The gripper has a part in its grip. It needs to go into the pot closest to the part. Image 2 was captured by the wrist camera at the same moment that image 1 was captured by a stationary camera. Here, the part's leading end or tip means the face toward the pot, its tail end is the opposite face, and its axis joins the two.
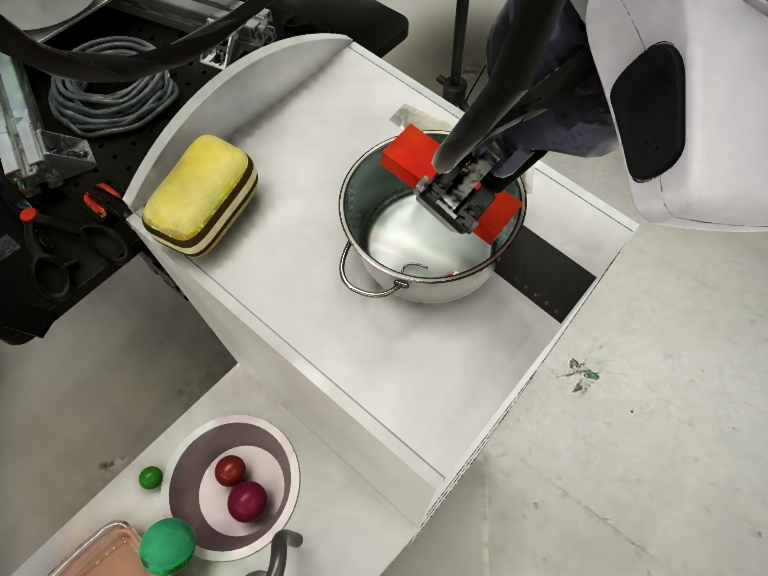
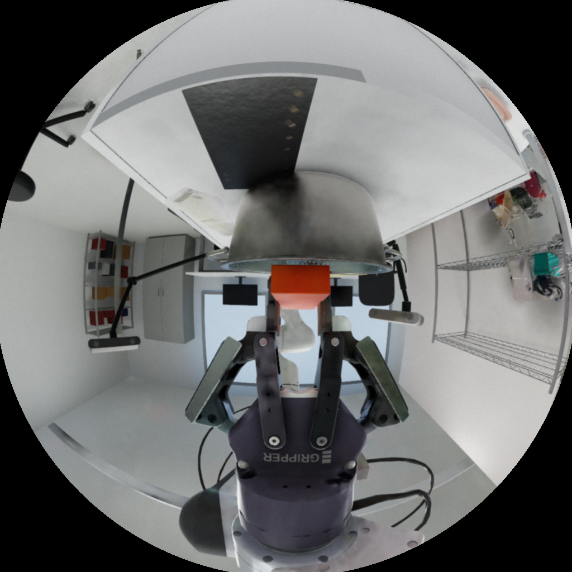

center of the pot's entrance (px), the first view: (432, 200)
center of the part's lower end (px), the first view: (447, 189)
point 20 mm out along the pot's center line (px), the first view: (434, 180)
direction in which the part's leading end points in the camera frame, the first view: [-0.12, 0.35, 0.93]
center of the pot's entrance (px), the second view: (306, 269)
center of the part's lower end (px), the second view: (298, 283)
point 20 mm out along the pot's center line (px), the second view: (306, 296)
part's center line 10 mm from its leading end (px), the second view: (298, 297)
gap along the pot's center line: 10.5 mm
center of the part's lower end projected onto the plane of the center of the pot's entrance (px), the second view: (299, 268)
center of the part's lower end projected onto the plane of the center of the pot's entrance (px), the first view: (446, 199)

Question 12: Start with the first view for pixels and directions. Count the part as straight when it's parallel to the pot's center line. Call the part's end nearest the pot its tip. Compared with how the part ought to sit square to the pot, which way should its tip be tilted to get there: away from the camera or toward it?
Toward it

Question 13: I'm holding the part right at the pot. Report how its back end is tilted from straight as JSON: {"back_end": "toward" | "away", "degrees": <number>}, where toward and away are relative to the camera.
{"back_end": "toward", "degrees": 6}

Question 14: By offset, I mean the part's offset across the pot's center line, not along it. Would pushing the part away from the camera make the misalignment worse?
Yes

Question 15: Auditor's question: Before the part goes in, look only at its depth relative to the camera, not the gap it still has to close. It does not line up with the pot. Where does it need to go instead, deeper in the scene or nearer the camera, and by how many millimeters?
Nearer the camera, 1.5 mm

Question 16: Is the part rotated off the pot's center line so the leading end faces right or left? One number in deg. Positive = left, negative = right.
9

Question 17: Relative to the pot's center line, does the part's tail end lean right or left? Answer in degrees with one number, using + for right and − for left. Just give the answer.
9

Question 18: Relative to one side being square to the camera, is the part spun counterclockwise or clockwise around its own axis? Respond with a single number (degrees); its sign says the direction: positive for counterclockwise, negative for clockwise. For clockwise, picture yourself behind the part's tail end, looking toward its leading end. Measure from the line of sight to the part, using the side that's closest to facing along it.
-15

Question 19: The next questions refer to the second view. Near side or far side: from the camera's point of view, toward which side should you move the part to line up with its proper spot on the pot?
Far side
